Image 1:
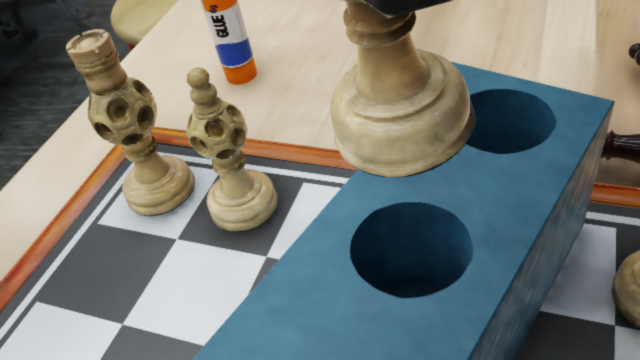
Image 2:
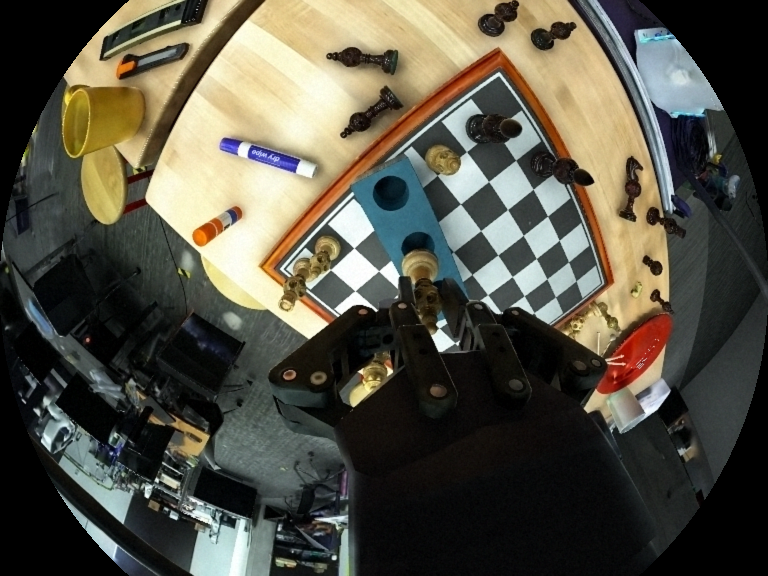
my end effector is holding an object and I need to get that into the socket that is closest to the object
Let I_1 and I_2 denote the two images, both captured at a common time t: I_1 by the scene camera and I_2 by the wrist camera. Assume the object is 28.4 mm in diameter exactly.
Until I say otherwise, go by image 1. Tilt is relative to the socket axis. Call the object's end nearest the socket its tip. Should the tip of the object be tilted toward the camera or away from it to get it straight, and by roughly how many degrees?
Toward the camera, 4°

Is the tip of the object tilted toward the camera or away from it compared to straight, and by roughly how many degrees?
Away from the camera, 4°

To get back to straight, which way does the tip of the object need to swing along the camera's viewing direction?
Toward the camera

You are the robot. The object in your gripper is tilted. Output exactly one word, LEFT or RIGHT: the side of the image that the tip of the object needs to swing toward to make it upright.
LEFT

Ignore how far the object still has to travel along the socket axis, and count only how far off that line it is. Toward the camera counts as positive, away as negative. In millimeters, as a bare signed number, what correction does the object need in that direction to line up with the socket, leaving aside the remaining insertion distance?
3.0

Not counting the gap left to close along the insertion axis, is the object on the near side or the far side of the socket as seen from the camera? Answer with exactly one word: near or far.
far
